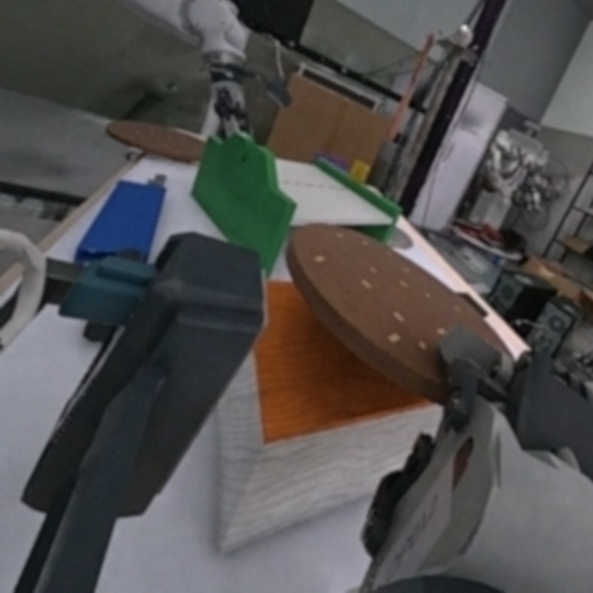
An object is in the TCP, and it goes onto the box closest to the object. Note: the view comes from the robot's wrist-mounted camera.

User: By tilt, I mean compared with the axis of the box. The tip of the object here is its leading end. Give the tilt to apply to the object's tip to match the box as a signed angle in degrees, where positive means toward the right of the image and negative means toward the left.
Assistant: +7°

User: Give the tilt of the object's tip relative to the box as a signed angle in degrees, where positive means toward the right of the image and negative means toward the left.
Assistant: -7°

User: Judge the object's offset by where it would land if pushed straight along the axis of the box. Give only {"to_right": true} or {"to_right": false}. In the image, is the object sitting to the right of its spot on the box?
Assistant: {"to_right": false}

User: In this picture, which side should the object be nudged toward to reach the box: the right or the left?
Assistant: It should be nudged toward the right.

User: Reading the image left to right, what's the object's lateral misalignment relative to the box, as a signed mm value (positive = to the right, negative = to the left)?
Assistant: -7 mm

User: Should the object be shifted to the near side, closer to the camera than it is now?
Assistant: No

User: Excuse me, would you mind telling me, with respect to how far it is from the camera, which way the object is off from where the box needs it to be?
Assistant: Too near the camera

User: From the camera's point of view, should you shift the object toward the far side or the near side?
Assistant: The far side

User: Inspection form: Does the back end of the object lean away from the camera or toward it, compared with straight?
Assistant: The back end leans 9° away from the camera.

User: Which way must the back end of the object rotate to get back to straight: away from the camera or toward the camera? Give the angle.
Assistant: Toward the camera, 9°

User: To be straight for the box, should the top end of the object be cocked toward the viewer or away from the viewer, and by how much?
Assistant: Toward the viewer, 9°
